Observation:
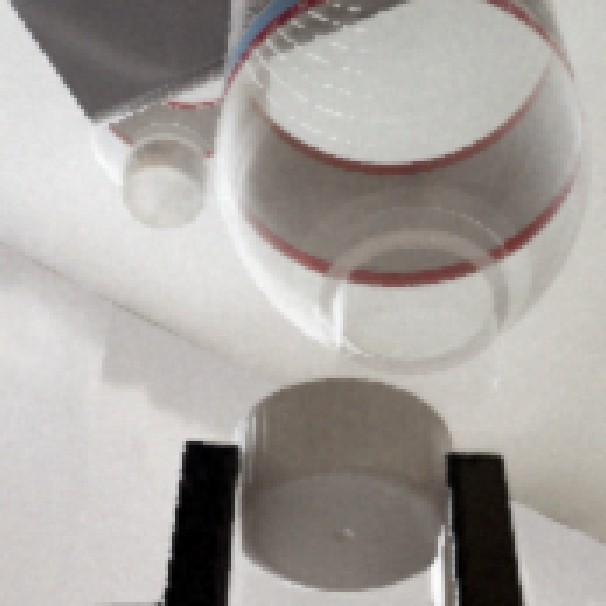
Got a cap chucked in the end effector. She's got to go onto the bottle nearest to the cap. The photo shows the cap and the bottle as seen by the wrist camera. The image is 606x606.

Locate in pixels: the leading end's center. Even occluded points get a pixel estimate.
(342, 452)
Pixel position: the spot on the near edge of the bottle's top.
(412, 234)
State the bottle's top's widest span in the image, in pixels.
191 px
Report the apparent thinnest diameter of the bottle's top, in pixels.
143 px
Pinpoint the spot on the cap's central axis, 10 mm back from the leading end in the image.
(342, 516)
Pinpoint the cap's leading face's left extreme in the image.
(232, 455)
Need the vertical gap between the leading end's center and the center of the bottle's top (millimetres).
36.7 mm
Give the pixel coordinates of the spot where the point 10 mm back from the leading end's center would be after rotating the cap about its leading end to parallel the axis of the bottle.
(343, 514)
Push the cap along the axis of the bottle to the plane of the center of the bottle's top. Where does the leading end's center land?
(339, 264)
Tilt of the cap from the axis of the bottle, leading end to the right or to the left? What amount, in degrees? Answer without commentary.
right, 1 degree
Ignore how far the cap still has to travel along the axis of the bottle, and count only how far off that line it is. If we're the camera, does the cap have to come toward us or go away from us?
away from us
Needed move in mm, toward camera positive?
-9.5 mm
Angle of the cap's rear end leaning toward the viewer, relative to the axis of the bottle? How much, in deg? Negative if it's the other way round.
-2
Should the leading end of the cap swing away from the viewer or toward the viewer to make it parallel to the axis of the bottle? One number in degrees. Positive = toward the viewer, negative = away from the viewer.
-2
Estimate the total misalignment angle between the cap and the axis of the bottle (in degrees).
3 degrees
